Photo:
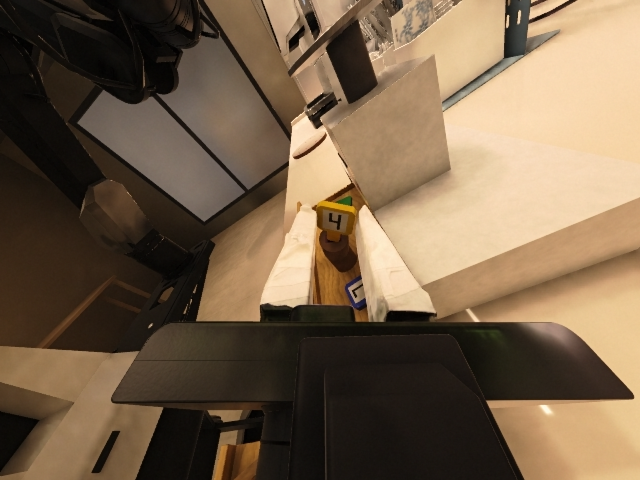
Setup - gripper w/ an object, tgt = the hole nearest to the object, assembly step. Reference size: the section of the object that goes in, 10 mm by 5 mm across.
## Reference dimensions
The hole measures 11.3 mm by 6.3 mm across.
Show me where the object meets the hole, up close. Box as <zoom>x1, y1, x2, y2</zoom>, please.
<zoom>270, 190, 370, 290</zoom>
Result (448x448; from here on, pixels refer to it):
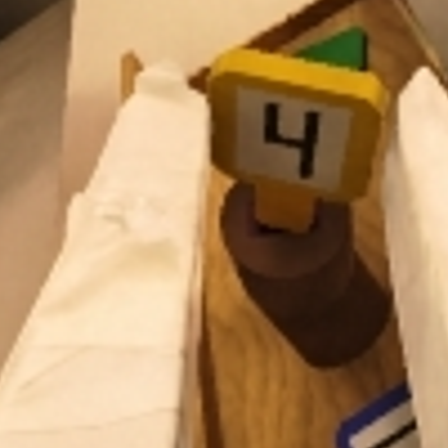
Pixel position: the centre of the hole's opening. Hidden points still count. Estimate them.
(284, 215)
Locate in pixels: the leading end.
(283, 222)
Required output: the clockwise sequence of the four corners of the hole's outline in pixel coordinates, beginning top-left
(253, 203), (314, 197), (316, 229), (254, 234)
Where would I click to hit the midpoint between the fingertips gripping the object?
(291, 90)
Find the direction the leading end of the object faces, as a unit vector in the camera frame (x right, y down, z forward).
[0.00, 0.55, 0.84]
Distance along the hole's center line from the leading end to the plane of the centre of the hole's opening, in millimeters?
2 mm
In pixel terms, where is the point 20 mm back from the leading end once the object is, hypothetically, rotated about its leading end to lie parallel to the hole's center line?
(272, 174)
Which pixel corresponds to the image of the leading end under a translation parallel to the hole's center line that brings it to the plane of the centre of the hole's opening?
(284, 227)
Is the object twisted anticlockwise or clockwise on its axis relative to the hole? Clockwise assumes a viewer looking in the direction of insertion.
clockwise
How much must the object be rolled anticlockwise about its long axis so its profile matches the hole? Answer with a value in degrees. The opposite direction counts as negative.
17
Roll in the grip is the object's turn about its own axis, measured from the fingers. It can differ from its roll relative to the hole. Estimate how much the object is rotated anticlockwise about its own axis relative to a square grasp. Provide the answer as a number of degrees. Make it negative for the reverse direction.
-16
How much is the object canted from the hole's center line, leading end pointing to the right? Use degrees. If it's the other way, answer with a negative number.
-10
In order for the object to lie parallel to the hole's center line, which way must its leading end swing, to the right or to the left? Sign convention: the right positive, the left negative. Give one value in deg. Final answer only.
10
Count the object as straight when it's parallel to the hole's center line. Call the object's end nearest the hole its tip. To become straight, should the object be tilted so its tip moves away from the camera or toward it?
It should be tilted so its tip moves away from the camera.
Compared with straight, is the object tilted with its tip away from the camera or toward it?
It's tilted with its tip toward the camera.
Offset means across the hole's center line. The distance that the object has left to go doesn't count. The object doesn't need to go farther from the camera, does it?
Yes, it does.
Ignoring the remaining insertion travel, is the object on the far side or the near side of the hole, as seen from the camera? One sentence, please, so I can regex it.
It is on the near side.
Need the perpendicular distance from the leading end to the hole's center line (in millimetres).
2 mm
